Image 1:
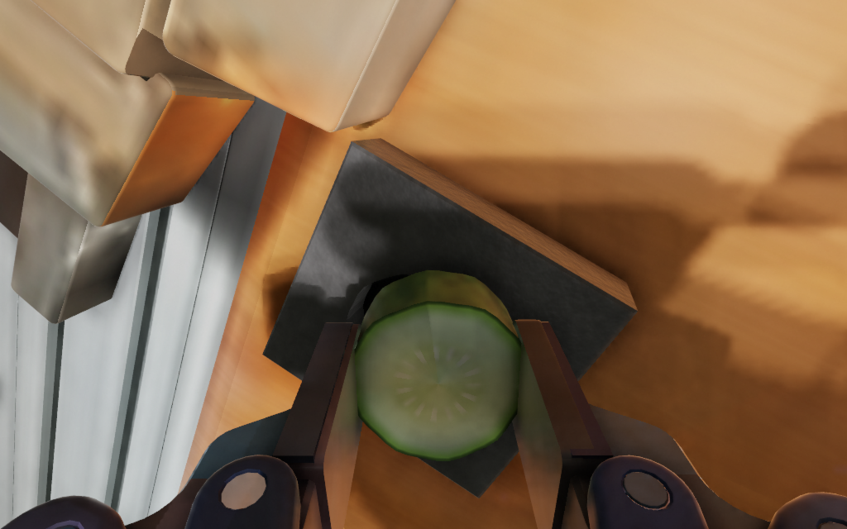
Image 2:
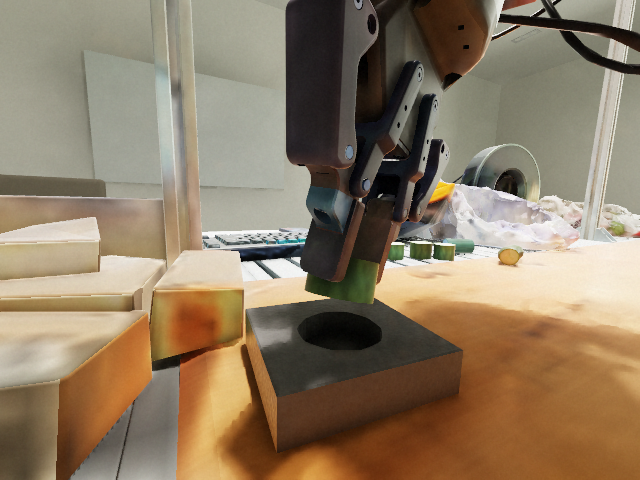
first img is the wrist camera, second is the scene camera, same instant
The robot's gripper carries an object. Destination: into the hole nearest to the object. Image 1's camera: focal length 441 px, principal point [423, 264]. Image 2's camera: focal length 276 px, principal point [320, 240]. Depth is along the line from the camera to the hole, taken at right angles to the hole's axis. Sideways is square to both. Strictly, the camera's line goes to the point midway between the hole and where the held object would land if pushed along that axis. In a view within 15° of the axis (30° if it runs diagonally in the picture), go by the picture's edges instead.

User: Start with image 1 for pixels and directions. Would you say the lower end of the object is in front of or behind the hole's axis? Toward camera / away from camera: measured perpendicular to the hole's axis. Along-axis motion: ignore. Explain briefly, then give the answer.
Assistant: Image 1: leading end at [436, 339], hole at [413, 342]
Image 2: leading end at [338, 295], hole at [339, 328]
Let g be the gap along the axis, d the offset away from image 1's camera, and s the offset to the right in image 1
s ≈ 4.7 mm
In image 1 it looks -3.5 mm out along the axis: 0.54 g + 0.84 d - 0.03 s = -3.5
In image 2 it looks 16.1 mm out along the axis: 0.9 g - 0.39 d + 0.2 s = 16.1
Solving: g = 11.8 mm, d = -11.6 mm
Answer: in front
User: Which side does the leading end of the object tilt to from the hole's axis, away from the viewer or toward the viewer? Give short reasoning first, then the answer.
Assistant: Leading end at [436, 339]
10 mm back along its center line: [437, 360]
If it were straight, that would be at [424, 360]
The difference has a component of 6.2 px toward the viewer
At about 3.84 px/mm, that's 6.2 / 3.84 = 1.6 mm
Its back end leans asin(1.6 / 10) = 9° that way, so its leading end points away from the viewer
Answer: away
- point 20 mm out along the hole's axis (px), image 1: [387, 381]
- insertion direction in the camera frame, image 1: [0.29, -0.30, 0.91]
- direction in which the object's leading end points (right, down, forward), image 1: [0.01, -0.28, 0.96]
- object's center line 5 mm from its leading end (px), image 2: [340, 286]
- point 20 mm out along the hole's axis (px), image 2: [341, 288]
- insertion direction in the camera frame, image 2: [-0.02, 0.99, 0.14]
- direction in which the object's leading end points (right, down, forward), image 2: [-0.18, 0.98, -0.10]
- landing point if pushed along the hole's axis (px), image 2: [338, 317]
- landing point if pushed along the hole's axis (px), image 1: [447, 319]
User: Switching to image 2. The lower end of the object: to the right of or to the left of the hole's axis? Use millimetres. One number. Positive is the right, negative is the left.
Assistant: -1.1
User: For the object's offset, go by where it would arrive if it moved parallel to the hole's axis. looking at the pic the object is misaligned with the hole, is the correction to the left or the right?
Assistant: to the right
